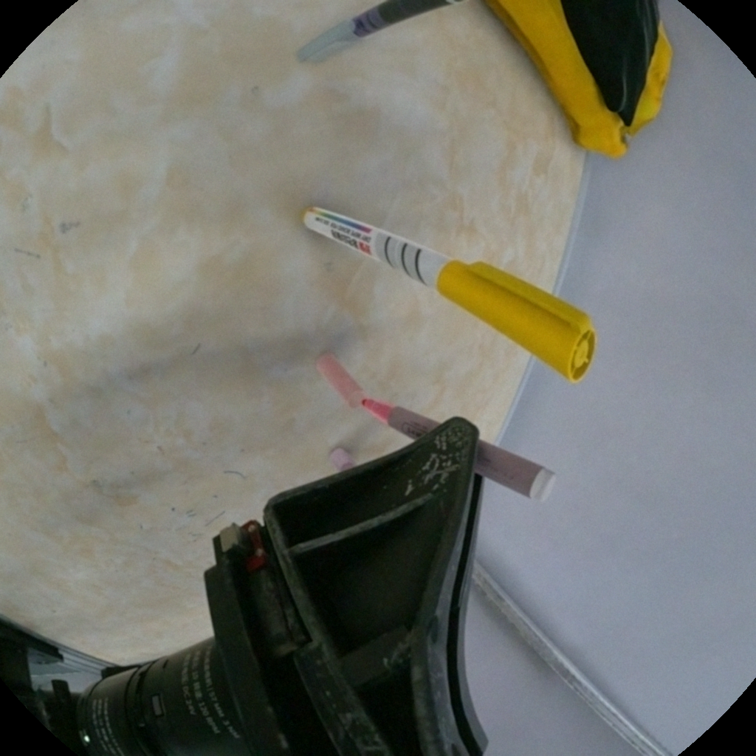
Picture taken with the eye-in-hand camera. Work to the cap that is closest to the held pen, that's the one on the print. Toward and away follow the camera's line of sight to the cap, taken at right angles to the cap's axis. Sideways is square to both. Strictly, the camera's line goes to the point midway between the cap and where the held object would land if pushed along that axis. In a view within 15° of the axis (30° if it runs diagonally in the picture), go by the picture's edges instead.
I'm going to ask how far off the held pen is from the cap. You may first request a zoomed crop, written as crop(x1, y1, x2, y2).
crop(320, 360, 420, 460)
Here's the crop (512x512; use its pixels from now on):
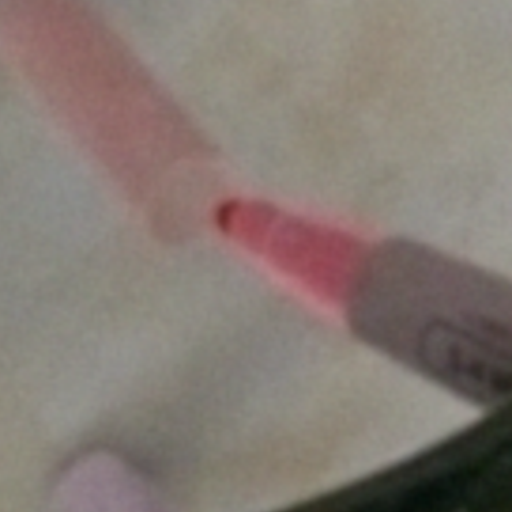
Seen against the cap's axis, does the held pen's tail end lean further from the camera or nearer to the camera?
Nearer
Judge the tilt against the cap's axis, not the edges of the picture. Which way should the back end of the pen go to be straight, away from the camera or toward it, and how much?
Away from the camera, 11 degrees.
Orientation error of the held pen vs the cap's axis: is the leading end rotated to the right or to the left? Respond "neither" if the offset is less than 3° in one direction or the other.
Left
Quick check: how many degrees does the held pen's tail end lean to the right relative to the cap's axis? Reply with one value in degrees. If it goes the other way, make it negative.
+15
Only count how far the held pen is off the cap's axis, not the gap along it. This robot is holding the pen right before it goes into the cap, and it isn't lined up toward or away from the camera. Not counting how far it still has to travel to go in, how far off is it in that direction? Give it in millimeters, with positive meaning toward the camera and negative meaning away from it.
+3.9 mm
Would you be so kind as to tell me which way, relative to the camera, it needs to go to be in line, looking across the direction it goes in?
Away from the camera
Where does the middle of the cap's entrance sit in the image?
[191, 203]
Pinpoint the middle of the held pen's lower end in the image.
[217, 208]
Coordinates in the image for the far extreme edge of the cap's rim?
[213, 227]
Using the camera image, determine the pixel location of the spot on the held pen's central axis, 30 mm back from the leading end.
[416, 305]
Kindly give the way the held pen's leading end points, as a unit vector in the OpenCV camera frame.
[-0.63, -0.24, 0.74]
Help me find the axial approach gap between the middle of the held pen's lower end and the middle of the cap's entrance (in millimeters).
6.1 mm
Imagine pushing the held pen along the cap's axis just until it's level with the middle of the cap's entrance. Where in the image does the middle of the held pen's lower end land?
[188, 174]
